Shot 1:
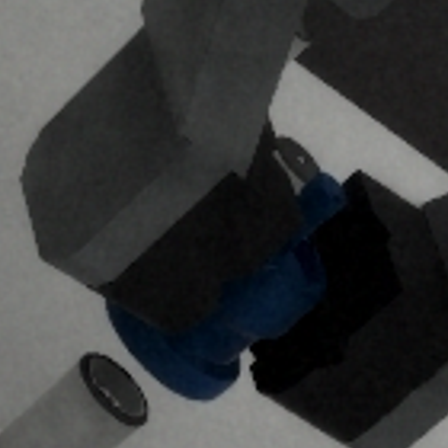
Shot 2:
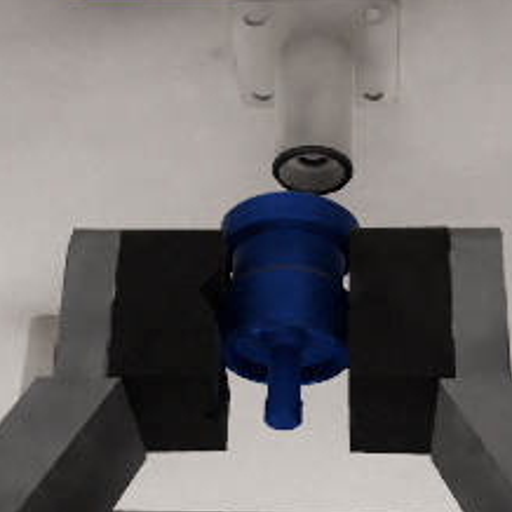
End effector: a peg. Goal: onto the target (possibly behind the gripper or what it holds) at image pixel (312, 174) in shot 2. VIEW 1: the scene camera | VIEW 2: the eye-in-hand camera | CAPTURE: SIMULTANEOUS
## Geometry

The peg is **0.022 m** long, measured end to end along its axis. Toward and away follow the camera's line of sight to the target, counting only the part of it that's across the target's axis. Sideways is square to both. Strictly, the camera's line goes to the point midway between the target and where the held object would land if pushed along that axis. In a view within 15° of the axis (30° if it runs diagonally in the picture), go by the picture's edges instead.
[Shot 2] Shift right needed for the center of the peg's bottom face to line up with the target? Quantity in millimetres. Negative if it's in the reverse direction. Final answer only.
2.1
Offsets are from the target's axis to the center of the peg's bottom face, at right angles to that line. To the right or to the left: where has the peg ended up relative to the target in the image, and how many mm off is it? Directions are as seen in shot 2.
To the left, 2.1 mm
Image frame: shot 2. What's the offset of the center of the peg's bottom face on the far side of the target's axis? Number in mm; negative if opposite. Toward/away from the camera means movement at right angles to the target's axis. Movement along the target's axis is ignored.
3.9
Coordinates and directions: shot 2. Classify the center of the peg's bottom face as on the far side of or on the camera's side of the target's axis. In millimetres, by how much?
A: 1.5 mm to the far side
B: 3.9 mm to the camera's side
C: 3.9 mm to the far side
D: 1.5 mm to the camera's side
C
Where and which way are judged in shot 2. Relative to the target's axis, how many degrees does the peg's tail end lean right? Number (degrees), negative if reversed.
0.5
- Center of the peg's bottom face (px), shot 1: (160, 341)
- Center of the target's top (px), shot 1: (117, 386)
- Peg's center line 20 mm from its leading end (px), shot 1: (315, 201)
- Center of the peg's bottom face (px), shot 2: (290, 228)
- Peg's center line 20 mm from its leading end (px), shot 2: (284, 402)
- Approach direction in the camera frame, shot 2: [0.04, -0.87, 0.49]
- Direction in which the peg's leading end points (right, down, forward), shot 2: [0.03, -0.87, 0.50]
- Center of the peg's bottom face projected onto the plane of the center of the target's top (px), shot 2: (291, 195)
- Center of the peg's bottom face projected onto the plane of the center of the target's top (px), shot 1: (128, 370)
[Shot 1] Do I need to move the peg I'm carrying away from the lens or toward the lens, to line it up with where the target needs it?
I need to move it toward the lens.
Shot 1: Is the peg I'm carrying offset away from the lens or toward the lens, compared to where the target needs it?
It's offset away from the lens.
